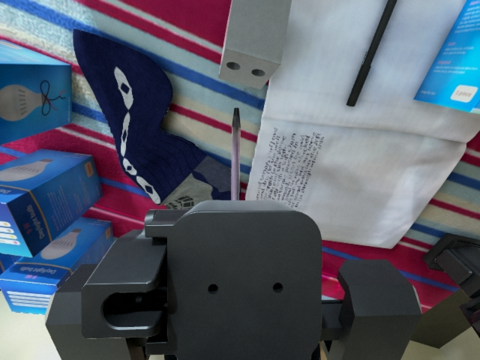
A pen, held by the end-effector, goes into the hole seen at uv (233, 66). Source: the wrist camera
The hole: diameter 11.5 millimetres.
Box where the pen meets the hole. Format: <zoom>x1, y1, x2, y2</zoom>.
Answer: <zoom>170, 40, 300, 170</zoom>
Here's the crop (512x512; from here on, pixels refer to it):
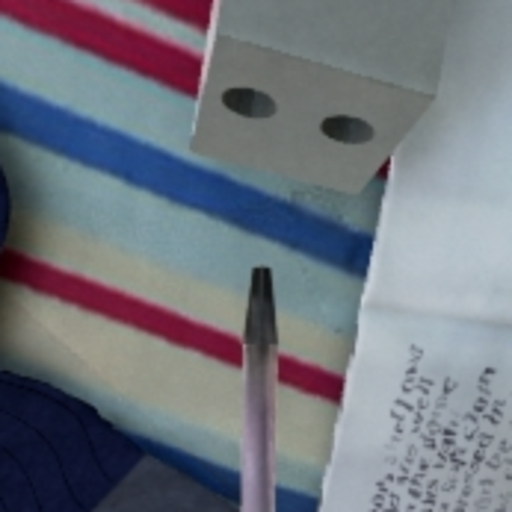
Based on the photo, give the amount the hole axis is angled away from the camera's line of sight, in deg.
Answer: 63 degrees
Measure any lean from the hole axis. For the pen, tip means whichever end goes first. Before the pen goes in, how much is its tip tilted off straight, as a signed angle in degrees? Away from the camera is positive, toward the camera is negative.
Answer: -9°
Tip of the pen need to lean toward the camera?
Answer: No
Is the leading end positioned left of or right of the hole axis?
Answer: Right
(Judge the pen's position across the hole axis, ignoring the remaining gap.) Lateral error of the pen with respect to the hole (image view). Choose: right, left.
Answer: Right
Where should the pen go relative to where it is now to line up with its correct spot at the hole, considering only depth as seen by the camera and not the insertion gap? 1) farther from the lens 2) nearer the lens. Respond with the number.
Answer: 2
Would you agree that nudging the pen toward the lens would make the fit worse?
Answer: No
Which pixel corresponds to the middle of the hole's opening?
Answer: [249, 103]
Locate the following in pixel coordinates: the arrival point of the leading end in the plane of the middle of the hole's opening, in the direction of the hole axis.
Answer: [284, 126]
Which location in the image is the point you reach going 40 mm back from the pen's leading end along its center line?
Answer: [258, 451]
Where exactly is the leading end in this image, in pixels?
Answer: [261, 263]
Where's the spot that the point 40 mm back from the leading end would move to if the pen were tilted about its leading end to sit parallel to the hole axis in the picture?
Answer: [231, 448]
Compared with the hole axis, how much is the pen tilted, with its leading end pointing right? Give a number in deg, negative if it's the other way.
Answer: -9
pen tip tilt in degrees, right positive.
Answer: -9
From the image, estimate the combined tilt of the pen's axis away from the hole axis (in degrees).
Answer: 13 degrees
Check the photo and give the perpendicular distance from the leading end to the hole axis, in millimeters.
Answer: 10 mm
